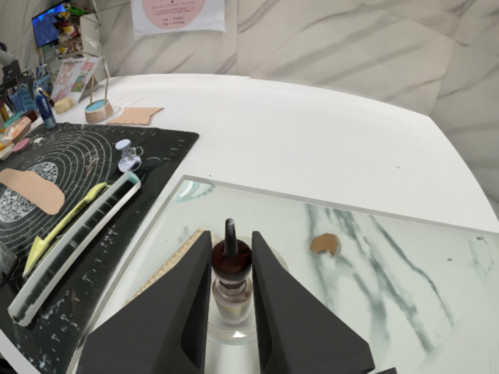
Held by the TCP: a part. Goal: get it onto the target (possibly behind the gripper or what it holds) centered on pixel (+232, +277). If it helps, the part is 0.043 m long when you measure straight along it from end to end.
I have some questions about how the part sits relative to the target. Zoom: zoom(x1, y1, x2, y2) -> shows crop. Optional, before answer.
zoom(180, 190, 290, 300)
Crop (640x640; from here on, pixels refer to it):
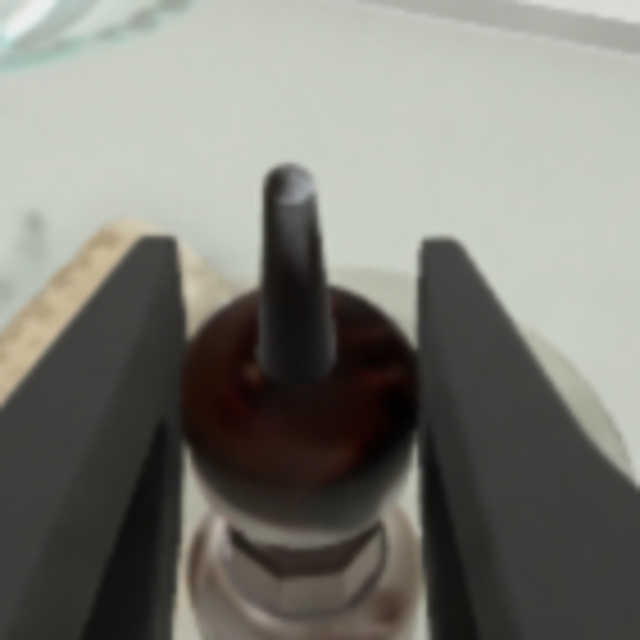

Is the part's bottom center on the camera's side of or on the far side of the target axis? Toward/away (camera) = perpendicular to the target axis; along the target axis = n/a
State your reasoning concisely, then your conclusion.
Bottom at (302,451), target at (302,507)
Gap along the axis ≈ 9.8 mm
Pushed straight on, it lands at (304,493)
Its miss has a component of 14.3 px away from the camera
Scale that way ≈ 9.22 px/mm
Offset = 14.3 / 9.22 = 1.6 mm
=> Far side
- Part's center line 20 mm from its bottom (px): (296,347)
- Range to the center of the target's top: 13.3 cm
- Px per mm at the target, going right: 10.3
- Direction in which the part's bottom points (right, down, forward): [-0.04, 0.70, 0.71]
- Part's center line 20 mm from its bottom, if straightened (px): (295,343)
